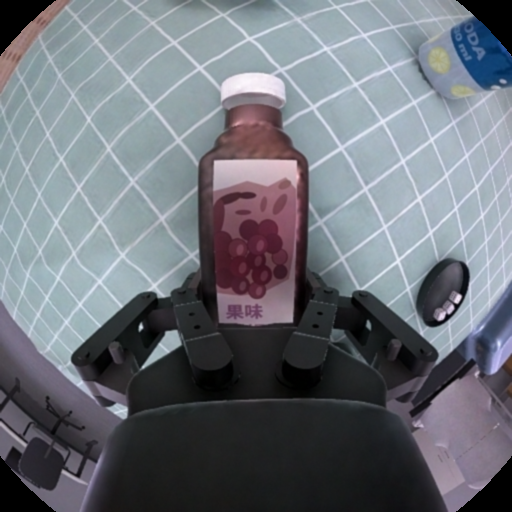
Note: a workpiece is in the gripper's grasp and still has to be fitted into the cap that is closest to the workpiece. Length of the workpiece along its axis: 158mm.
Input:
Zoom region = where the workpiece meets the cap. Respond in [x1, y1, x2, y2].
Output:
[150, 40, 410, 300]
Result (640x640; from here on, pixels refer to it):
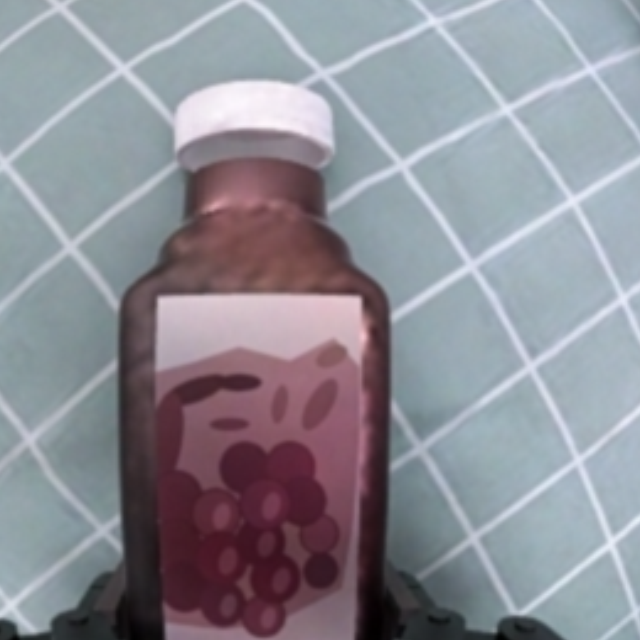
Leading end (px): [254, 188]
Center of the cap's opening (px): [254, 156]
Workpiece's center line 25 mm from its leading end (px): [255, 278]
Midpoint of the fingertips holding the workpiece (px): [255, 589]
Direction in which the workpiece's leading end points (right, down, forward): [-0.01, -0.98, -0.18]
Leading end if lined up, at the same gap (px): [254, 190]
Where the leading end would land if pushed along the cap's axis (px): [254, 154]
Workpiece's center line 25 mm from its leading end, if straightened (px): [256, 281]

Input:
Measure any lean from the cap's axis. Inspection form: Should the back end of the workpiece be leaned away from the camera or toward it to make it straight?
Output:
The back end should be leaned 9° away from the camera.

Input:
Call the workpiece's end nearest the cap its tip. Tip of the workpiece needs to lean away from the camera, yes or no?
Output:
No

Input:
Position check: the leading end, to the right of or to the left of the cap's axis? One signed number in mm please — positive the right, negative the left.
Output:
0

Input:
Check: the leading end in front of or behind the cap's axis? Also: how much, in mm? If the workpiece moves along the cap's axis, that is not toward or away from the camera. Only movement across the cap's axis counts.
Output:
2 mm in front

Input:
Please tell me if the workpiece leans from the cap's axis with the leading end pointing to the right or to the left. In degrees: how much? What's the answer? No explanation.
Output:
0°
